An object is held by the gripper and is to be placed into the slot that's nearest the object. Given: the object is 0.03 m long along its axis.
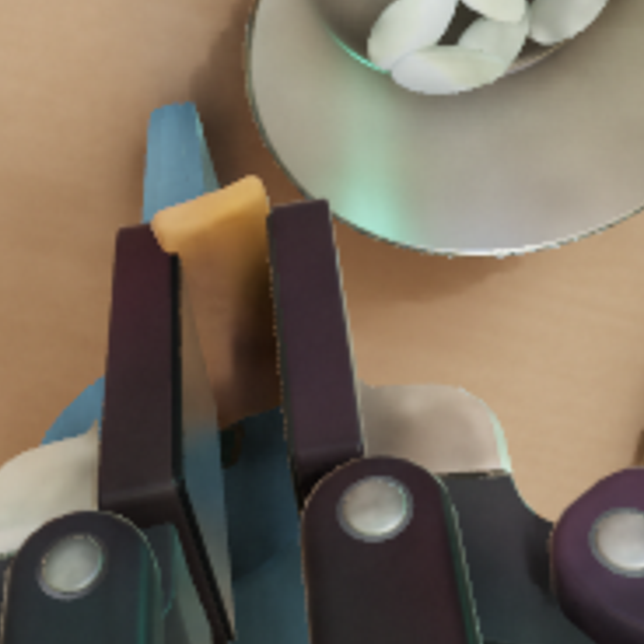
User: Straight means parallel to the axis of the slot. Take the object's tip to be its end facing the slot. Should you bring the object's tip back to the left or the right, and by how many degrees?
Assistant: The right, 5°
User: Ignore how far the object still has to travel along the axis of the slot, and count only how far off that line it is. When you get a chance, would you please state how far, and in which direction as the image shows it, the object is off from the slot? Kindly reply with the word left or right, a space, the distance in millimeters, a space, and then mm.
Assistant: right 9.5 mm
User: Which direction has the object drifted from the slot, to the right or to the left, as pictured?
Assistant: It has drifted to the right.
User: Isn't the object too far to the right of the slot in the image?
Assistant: Yes
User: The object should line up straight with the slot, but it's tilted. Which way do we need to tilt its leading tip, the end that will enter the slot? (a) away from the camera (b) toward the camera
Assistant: a
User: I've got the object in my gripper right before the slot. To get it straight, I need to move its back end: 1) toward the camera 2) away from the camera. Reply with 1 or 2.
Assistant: 1
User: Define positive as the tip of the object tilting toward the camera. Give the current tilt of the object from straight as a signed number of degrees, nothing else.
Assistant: 3
